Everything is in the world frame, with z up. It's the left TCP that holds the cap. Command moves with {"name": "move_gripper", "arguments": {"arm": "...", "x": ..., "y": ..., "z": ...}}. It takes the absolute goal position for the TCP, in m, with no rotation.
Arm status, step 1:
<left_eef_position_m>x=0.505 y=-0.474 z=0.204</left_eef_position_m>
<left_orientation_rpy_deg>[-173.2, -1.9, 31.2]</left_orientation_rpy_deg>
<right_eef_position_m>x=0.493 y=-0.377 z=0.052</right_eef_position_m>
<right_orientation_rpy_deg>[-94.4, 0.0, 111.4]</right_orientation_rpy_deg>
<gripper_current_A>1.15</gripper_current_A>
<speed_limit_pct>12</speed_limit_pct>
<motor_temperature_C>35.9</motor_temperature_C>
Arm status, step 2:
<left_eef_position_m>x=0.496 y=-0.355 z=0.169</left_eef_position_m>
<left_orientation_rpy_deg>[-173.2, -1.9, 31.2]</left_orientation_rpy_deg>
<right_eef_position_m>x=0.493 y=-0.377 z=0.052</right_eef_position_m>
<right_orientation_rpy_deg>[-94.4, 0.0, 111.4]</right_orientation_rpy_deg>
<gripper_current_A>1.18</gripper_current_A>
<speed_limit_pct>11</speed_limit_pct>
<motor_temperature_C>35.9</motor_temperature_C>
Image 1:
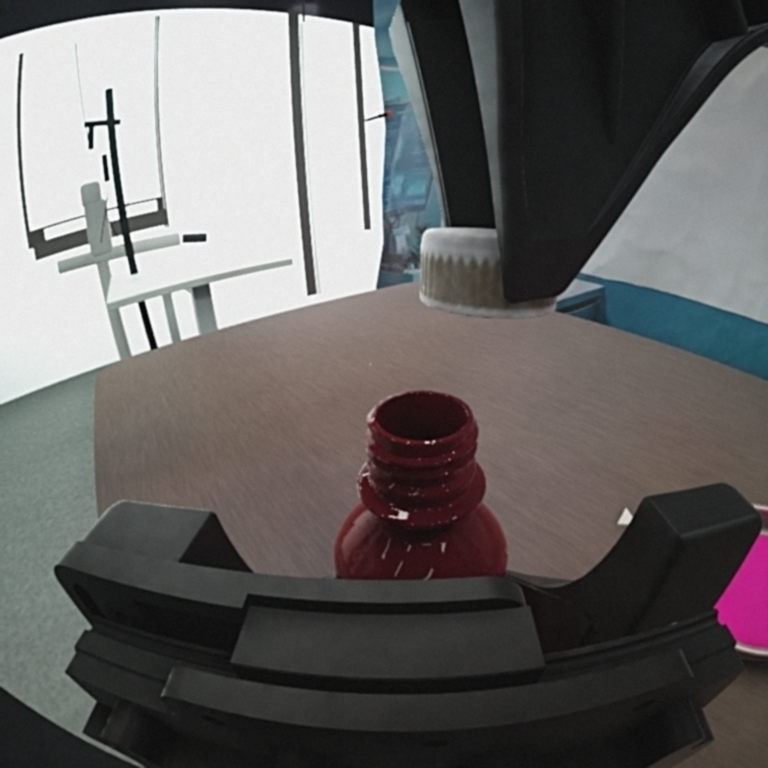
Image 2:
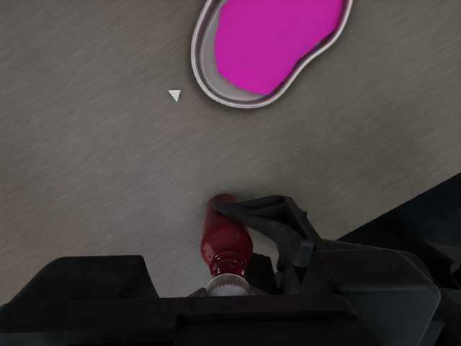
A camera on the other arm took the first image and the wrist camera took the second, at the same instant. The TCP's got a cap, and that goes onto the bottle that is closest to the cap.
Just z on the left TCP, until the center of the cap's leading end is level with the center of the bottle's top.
{"name": "move_gripper", "arguments": {"arm": "left", "x": 0.496, "y": -0.355, "z": 0.144}}

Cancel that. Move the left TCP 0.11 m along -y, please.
{"name": "move_gripper", "arguments": {"arm": "left", "x": 0.496, "y": -0.465, "z": 0.169}}
